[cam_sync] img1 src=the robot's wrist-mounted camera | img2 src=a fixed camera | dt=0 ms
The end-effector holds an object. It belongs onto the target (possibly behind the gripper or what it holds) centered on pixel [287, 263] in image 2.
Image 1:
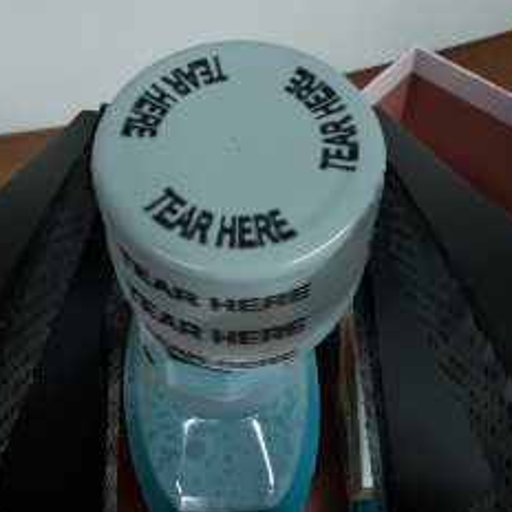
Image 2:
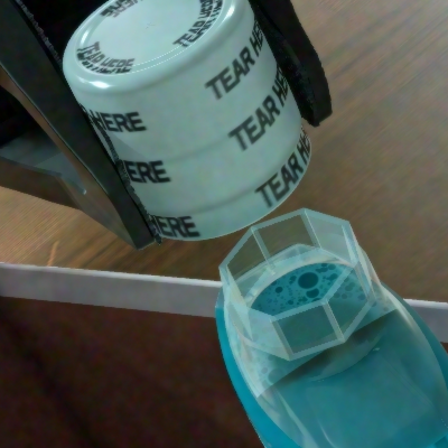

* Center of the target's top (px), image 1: x=219, y=310
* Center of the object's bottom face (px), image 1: x=240, y=267
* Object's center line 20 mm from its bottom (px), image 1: x=239, y=200
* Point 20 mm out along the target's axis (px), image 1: x=217, y=252
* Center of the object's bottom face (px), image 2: x=224, y=180
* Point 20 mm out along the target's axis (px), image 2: x=250, y=185
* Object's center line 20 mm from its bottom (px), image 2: x=179, y=87
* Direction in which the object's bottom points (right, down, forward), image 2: [0.36, 0.71, 0.60]
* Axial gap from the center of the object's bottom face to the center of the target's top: 21.1 mm
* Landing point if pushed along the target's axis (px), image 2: x=264, y=261
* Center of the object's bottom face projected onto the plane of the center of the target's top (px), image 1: x=238, y=327

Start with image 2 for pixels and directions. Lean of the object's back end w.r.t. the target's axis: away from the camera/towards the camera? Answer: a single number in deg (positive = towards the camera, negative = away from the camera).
-6

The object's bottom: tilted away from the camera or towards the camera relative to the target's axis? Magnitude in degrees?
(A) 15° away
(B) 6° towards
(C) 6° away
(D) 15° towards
B

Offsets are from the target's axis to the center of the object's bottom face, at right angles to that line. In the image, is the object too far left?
Yes

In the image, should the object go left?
No

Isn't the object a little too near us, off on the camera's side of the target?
No

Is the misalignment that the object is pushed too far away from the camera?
Yes
